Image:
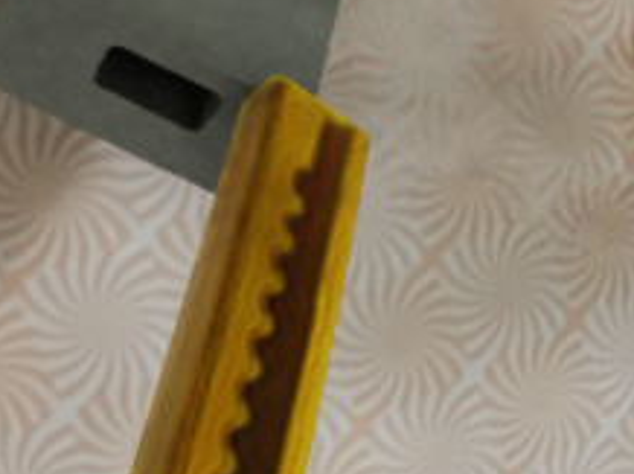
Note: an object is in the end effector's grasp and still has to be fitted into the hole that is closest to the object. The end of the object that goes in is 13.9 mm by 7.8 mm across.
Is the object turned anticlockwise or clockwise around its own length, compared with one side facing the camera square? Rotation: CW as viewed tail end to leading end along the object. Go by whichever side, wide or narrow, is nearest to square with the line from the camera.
clockwise
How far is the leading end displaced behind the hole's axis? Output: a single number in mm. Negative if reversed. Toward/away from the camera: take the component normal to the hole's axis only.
-5
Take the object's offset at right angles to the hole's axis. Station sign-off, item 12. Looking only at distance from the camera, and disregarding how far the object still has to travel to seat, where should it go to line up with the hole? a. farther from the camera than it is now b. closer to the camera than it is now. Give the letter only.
a
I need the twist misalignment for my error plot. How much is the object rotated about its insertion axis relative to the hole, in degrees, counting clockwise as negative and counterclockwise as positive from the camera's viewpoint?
-9.7°
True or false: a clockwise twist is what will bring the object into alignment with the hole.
False
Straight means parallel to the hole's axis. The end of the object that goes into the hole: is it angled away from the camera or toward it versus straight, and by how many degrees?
Away from the camera, 5.3°
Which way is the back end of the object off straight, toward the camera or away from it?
Toward the camera, by 5.3°.
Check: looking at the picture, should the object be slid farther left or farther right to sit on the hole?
Farther left
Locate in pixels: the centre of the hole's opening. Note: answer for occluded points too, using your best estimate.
(156, 89)
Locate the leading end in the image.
(307, 117)
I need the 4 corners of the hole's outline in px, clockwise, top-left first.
(112, 41), (227, 98), (198, 134), (88, 81)
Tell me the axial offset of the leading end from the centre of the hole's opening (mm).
1 mm
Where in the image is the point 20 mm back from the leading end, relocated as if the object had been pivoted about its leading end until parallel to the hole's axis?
(268, 265)
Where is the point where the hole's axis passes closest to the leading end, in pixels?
(153, 99)
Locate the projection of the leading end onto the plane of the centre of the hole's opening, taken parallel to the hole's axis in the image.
(309, 107)
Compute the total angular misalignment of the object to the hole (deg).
5.3 deg
